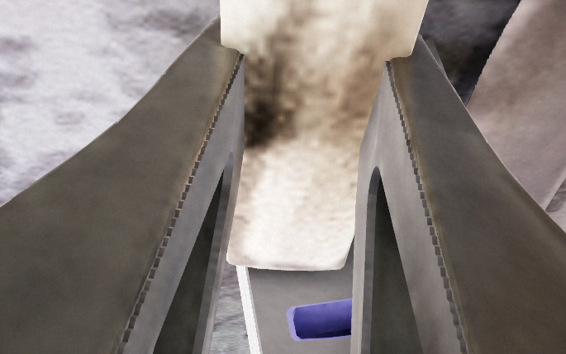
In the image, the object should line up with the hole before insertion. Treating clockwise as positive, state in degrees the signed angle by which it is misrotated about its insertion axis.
+12°
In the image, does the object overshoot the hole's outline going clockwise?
Yes.
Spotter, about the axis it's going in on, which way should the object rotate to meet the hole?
Counterclockwise
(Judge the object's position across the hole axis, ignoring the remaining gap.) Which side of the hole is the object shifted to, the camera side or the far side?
The far side, 6.4 mm.
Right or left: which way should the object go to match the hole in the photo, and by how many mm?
Right, 15.3 mm
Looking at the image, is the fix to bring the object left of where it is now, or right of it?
The fix is to bring it right.
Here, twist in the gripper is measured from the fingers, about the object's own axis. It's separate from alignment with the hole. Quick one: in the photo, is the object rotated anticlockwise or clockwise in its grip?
It's rotated anticlockwise in its grip.
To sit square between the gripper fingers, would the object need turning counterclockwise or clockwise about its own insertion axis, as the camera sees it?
Clockwise
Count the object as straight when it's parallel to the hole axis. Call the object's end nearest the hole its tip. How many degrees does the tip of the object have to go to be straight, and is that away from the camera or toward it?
4°, toward the camera
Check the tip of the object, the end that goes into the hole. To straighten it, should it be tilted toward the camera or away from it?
Toward the camera
